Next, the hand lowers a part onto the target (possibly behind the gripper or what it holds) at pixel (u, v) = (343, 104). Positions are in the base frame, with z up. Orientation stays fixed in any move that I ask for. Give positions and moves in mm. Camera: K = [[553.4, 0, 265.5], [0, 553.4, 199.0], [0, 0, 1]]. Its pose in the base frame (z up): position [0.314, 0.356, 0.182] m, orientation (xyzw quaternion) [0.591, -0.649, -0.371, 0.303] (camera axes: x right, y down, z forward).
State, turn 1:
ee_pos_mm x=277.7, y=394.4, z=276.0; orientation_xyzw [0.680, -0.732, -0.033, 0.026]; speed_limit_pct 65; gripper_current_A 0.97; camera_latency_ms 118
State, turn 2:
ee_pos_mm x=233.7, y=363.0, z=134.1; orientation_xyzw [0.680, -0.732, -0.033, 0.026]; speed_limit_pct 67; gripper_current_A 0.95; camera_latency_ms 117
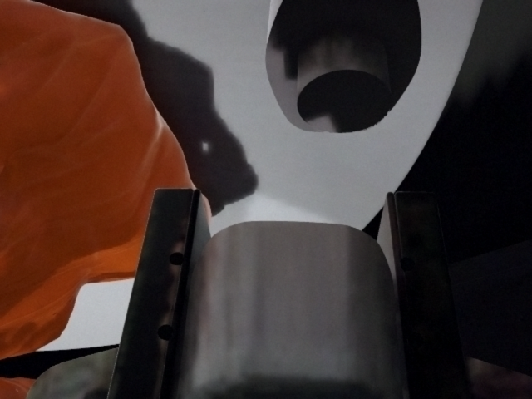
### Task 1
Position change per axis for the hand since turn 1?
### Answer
x=-44.0, y=-31.4, z=-141.9

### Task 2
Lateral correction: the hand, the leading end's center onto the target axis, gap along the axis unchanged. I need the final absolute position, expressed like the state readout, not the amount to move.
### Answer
x=233.2, y=353.5, z=134.1

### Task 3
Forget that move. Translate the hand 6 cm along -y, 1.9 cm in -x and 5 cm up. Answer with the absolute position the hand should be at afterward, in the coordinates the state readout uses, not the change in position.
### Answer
x=214.7, y=303.0, z=184.1

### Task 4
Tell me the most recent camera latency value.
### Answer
117 ms
